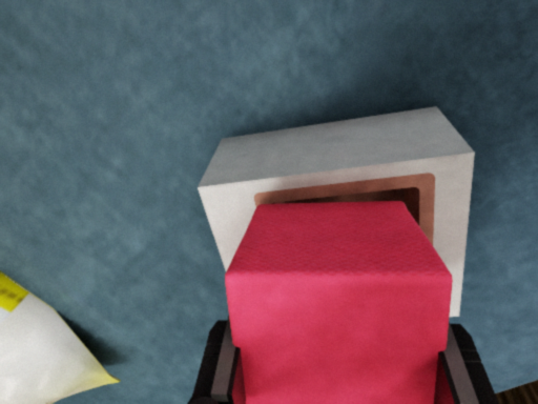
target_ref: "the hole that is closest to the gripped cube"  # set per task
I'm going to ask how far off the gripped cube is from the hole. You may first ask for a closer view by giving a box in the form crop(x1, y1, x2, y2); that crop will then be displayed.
crop(170, 94, 480, 404)
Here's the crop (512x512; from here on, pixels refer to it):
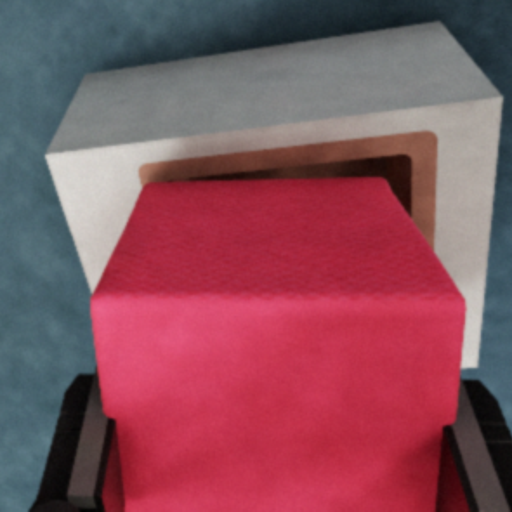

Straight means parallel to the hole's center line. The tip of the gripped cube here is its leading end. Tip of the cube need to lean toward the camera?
Yes

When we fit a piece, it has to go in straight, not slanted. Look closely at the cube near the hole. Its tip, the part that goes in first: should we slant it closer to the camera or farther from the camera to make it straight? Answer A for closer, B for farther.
A

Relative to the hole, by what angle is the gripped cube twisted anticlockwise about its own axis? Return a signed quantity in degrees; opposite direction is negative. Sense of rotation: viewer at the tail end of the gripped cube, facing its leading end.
-6

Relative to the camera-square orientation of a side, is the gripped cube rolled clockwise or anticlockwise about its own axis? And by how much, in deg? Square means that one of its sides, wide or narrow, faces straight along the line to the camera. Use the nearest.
clockwise, 3°

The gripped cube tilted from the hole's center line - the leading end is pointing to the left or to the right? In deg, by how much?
left, 1°

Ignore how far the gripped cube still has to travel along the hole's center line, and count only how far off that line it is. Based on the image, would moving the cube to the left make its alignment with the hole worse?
Yes

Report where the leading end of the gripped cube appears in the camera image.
[263, 284]

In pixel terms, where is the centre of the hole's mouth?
[293, 262]

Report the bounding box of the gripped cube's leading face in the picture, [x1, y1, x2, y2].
[143, 175, 385, 381]

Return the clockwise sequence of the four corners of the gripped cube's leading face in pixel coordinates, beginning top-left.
[143, 180], [385, 175], [375, 381], [159, 377]

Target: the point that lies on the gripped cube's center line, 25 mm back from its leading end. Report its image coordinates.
[266, 329]

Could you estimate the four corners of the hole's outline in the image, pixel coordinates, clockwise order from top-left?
[161, 181], [413, 152], [410, 335], [200, 348]

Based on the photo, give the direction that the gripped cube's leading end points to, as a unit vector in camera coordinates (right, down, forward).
[0.12, -0.32, 0.94]

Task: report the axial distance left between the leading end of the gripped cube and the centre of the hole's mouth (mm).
9 mm

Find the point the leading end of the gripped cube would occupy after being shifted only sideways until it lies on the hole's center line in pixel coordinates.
[296, 282]

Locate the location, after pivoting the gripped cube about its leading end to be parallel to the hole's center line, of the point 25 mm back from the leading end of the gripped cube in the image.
[266, 346]

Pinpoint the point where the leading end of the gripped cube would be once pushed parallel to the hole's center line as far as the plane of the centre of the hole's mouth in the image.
[262, 264]

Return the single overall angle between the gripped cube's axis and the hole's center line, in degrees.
14°
